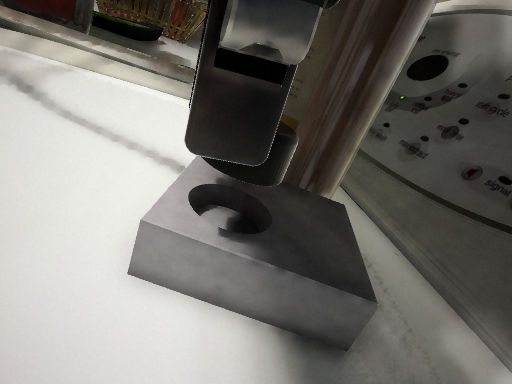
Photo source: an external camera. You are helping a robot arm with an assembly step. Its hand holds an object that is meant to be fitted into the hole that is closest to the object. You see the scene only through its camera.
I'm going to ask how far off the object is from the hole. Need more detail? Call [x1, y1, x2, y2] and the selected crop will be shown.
[130, 120, 290, 280]
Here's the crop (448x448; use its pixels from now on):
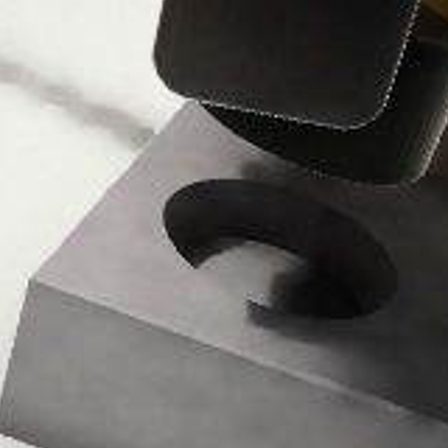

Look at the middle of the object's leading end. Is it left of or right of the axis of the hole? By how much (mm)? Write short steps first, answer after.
Bottom at [310, 119], hole at [283, 242]
Gap along the axis ≈ 16.2 mm
Pushed straight in, it lands at [266, 236]
Its miss has a component of 18.1 px left
Scale that way ≈ 8.22 px/mm
Offset = 18.1 / 8.22 = 2.2 mm
=> left, 2.2 mm

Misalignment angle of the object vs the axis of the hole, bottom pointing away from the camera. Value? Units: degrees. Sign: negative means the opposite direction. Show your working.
If it were straight, the object would be seen about 69° from end-on
It's seen about 70° from end-on
Its top leans 70 - 69 = 1° farther from the camera, so its bottom points closer to the camera
=> -1
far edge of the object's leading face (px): [324, 84]
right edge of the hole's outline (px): [398, 284]
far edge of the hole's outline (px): [301, 193]
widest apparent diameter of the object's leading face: 256 px
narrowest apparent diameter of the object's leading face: 87 px
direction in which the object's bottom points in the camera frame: [-0.38, 0.84, 0.40]
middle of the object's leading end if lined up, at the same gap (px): [328, 125]
